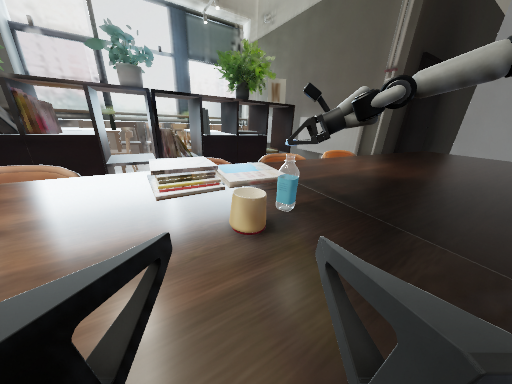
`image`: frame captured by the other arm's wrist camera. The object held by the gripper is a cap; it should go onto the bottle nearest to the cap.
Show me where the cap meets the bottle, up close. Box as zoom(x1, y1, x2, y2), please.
zoom(250, 90, 350, 190)
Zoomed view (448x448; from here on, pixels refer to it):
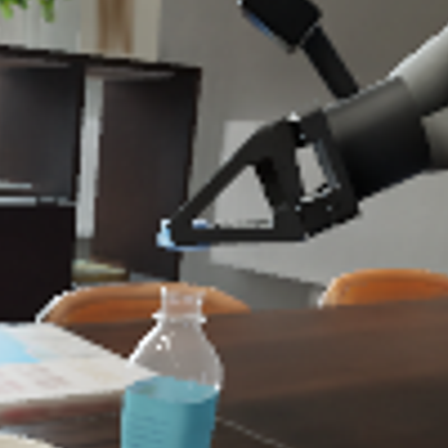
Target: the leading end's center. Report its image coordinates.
(183, 246)
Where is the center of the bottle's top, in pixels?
(182, 291)
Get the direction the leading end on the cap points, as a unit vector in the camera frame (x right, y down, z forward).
[-0.04, 0.94, 0.34]
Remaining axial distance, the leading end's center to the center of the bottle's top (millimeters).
Can't tell exactly from this far: roughly 11 to 67 mm. A closer look would settle it.
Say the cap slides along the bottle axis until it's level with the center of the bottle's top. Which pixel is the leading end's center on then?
(179, 289)
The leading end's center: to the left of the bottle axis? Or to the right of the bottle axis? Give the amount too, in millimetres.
Unclear from this view: probably between 7.0 mm left and 5.0 mm right. A closer look or another angle would help.
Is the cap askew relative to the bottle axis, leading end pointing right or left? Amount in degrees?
0 degrees
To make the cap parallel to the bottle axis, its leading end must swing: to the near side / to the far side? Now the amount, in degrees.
far side, 1 degree
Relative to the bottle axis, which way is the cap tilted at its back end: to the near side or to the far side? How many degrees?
far side, 1 degree
